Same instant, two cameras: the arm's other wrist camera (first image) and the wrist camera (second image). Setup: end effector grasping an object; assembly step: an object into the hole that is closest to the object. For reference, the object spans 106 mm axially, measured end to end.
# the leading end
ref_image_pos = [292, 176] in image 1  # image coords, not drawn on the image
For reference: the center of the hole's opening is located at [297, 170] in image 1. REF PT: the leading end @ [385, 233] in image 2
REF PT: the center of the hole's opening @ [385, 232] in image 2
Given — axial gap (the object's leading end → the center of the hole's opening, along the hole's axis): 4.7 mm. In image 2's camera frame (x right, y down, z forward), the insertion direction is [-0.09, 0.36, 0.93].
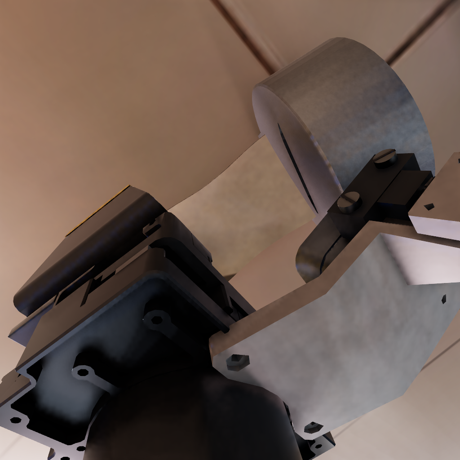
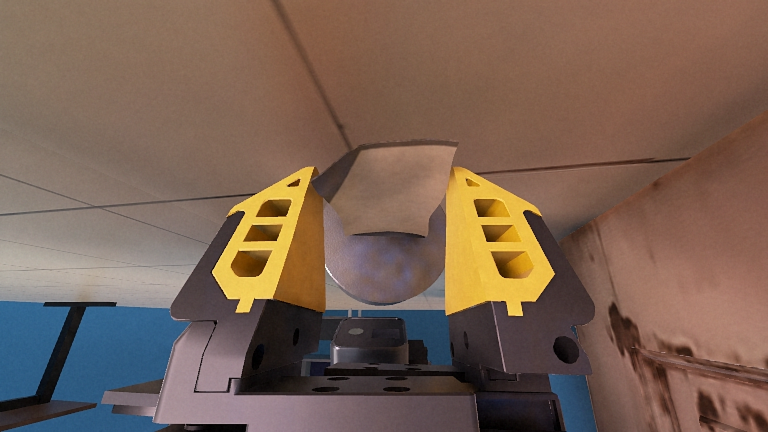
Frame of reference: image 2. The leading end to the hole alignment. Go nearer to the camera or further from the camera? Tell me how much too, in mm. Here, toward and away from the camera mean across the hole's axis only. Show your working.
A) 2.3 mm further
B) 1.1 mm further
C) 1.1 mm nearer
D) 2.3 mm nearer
Image 2: leading end at [385, 233], hole at [385, 232]
Image 1: leading end at [292, 176], hole at [297, 170]
Let g be the gap along the axis, d the offset away from image 2's camera, and s the offset to the right in image 2
s ≈ 0.4 mm
In image 2 it looks -0.7 mm out along the axis: 0.32 g + 0.95 d = -0.7
In image 1 it looks 4.1 mm out along the axis: 0.97 g + 0.17 d - 0.15 s = 4.1
Solving: g = 4.7 mm, d = -2.3 mm
Answer: A

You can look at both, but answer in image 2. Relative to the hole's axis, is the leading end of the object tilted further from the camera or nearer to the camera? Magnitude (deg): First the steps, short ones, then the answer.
Leading end at [385, 233]
50 mm back along its center line: [386, 206]
If it were straight, that would be at [395, 205]
The difference has a component of 3.0 px nearer to the camera
At about 1.73 px/mm, that's 3.0 / 1.73 = 1.7 mm
Its tail end leans asin(1.7 / 50) = 2° that way, so its leading end points further from the camera
Answer: 2° further

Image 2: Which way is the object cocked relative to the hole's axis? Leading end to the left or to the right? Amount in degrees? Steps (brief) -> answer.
Leading end at [385, 233]
50 mm back along its center line: [386, 206]
If it were straight, that would be at [395, 205]
The difference has a component of 7.9 px to the left
At about 1.89 px/mm, that's 7.9 / 1.89 = 4.2 mm
Its tail end leans asin(4.2 / 50) = 5° that way, so its leading end points to the right
Answer: 5° right
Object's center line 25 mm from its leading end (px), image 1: [253, 204]
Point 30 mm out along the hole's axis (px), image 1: [249, 199]
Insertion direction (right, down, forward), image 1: [0.85, -0.52, -0.04]
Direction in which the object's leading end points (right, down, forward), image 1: [0.81, -0.59, -0.08]
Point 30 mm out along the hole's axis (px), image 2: [390, 217]
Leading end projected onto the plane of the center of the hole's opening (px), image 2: [385, 235]
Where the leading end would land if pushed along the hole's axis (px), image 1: [299, 172]
